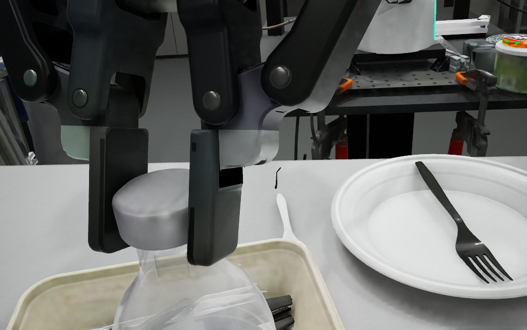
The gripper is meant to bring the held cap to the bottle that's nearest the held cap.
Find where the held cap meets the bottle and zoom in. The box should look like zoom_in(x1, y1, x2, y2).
zoom_in(100, 150, 270, 320)
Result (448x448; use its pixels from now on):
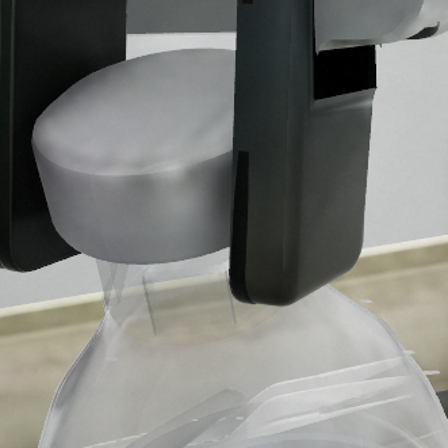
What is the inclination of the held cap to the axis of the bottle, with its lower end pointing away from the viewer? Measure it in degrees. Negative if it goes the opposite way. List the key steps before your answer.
If it were straight, the held cap would be seen about 58° from end-on
It's seen about 59° from end-on
Its back end leans 59 - 58 = 1° away from the viewer, so its lower end points toward the viewer
So: -1
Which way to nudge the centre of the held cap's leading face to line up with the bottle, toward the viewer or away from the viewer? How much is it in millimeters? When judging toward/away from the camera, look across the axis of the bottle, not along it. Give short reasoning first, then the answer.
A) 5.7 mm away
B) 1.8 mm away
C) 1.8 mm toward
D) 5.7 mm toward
Lower end at (181, 192), bottle at (193, 218)
Gap along the axis ≈ 5.1 mm
Pushed straight on, it lands at (188, 227)
Its miss has a component of 8.5 px toward the viewer
Scale that way ≈ 4.64 px/mm
Offset = 8.5 / 4.64 = 1.8 mm
So: B
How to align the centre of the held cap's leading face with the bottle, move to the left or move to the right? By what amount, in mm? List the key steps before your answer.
Lower end at (181, 192), bottle at (193, 218)
Gap along the axis ≈ 5.1 mm
Pushed straight on, it lands at (188, 227)
Its miss has a component of 6.9 px to the left
Scale that way ≈ 8.51 px/mm
Offset = 6.9 / 8.51 = 0.8 mm
So: 0.8 mm right
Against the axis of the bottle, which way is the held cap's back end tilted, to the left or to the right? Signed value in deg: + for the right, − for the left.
0
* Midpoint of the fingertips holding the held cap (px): (169, 265)
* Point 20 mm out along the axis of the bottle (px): (164, 73)
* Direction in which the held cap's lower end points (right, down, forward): [0.09, 0.89, 0.44]
